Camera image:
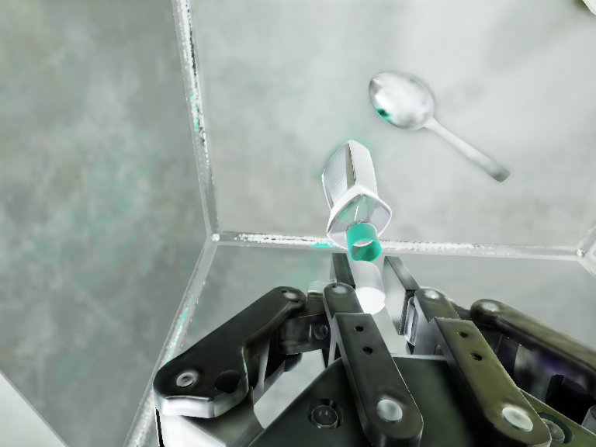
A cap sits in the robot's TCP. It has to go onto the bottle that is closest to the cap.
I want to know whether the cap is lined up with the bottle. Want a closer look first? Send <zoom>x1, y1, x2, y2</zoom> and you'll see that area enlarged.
<zoom>290, 210, 430, 350</zoom>
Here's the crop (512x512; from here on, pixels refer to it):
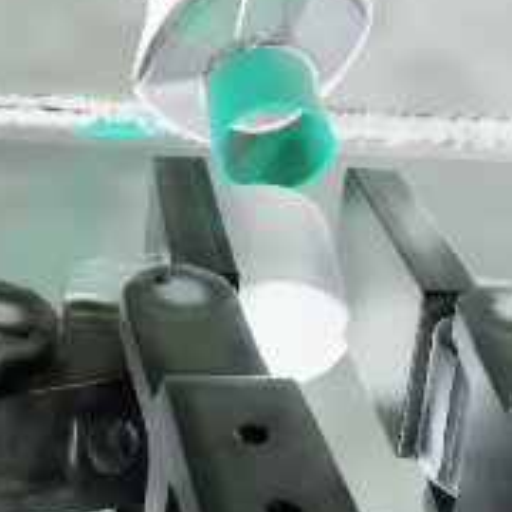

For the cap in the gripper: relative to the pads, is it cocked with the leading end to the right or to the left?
left
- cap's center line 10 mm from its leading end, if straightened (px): (257, 292)
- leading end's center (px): (247, 240)
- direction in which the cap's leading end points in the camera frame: [-0.01, -0.61, 0.79]

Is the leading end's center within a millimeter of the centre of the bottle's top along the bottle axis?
no

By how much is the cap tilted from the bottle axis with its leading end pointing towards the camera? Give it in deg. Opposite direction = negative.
2

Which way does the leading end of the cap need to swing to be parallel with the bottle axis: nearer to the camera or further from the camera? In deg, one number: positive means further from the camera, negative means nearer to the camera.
2
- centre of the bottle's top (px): (273, 150)

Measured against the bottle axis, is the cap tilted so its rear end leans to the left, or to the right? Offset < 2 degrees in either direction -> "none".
none

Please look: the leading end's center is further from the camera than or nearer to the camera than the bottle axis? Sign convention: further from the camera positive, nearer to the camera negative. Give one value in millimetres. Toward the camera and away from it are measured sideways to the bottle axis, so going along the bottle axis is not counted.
-7.8

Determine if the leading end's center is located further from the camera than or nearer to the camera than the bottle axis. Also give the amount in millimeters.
7.8 mm nearer
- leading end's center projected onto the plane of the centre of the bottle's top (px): (225, 122)
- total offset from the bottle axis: 10.3 mm
